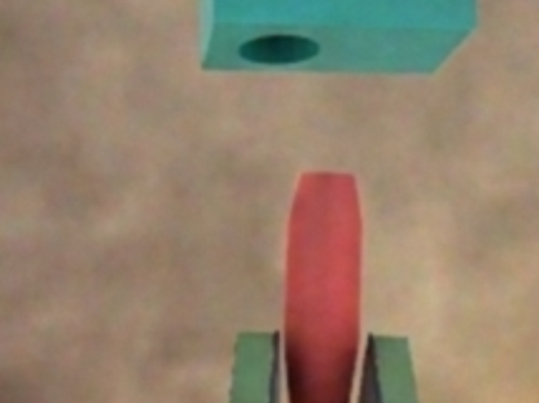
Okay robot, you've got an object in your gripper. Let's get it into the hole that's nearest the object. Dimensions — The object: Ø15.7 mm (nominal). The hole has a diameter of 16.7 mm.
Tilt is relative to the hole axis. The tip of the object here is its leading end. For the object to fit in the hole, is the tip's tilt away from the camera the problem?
No
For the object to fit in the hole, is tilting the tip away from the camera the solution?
Yes
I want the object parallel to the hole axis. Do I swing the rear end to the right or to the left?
right
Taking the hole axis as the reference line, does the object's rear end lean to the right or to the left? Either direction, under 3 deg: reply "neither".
left
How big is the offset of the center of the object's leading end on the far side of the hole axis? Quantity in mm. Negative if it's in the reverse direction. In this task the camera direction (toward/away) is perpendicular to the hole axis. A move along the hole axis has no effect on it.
6.3
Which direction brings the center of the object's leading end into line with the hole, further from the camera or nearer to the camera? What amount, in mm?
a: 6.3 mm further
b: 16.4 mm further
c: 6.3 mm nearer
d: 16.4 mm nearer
c
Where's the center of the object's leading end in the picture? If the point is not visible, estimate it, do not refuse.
(326, 175)
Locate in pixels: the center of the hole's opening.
(279, 50)
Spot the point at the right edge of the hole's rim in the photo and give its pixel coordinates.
(321, 48)
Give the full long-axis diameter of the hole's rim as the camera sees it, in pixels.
82 px
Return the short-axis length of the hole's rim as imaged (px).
29 px
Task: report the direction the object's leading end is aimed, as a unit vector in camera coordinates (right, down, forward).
[0.03, -1.00, -0.01]
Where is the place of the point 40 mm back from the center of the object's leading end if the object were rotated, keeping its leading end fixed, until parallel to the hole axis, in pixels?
(337, 368)
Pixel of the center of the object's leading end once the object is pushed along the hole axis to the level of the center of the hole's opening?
(320, 58)
